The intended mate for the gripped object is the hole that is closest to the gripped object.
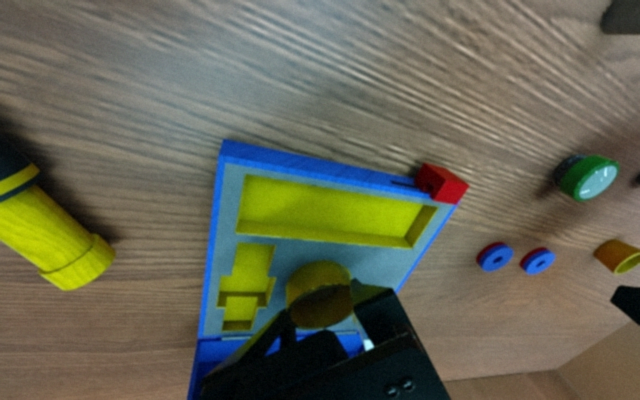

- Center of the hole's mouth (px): (319, 286)
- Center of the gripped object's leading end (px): (316, 280)
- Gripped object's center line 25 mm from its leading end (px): (323, 307)
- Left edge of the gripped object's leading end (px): (287, 289)
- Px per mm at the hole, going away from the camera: 0.7
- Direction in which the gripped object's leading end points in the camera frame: [-0.22, -0.56, 0.80]
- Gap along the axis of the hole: 3.1 mm
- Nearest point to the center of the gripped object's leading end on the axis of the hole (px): (320, 289)
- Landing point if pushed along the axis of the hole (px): (316, 277)
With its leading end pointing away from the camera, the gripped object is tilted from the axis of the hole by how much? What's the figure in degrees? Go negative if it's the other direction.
-1.3
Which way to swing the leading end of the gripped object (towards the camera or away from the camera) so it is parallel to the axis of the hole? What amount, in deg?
Away, 1.3 degrees
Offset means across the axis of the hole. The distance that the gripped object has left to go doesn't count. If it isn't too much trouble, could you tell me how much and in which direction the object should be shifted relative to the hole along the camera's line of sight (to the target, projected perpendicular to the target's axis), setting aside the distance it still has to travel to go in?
12.6 mm away from the camera
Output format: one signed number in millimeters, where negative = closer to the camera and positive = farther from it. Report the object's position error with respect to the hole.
-12.6
